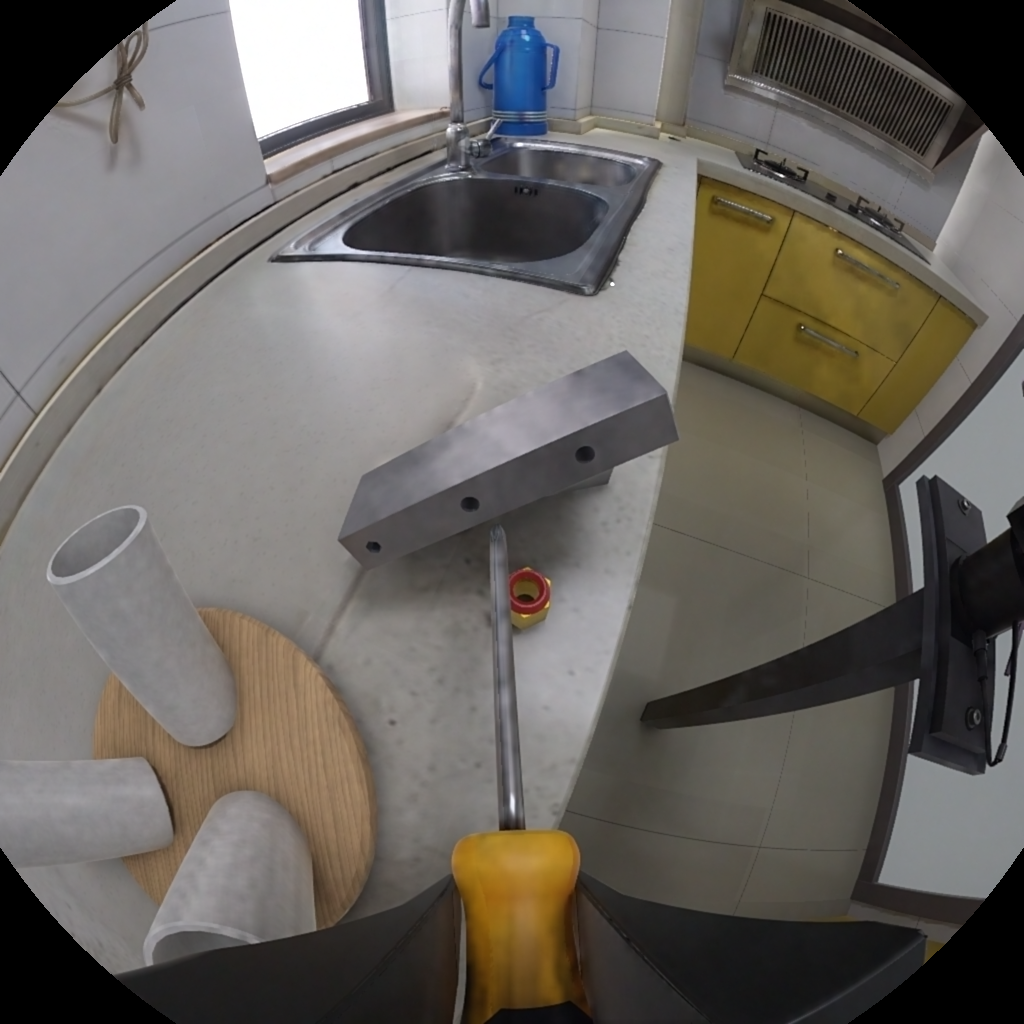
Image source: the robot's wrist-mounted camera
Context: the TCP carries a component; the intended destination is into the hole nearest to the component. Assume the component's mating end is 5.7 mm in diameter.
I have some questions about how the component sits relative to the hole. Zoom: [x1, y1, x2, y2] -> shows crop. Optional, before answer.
[430, 460, 550, 580]
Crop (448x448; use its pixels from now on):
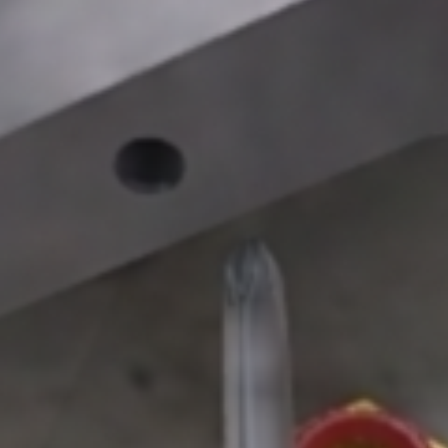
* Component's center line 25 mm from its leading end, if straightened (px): [261, 427]
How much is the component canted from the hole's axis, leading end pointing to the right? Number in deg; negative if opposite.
0
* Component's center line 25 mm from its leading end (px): [259, 429]
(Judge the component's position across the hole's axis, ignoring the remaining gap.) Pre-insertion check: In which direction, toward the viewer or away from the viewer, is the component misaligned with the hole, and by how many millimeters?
Away from the viewer, 4.8 mm
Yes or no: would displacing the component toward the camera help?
Yes
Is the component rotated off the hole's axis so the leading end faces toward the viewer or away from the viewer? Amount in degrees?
0°
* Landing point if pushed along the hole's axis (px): [250, 204]
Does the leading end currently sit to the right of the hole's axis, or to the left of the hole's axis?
Right
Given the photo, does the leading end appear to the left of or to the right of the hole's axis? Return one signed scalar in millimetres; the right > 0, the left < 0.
9.7
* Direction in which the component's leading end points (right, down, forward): [-0.05, -0.63, 0.78]
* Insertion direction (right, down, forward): [-0.06, -0.62, 0.78]
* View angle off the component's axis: 40°
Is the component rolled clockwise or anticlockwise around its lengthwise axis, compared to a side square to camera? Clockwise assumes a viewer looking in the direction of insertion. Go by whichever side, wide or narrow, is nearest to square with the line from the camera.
Anticlockwise
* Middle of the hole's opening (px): [149, 166]
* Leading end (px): [251, 236]
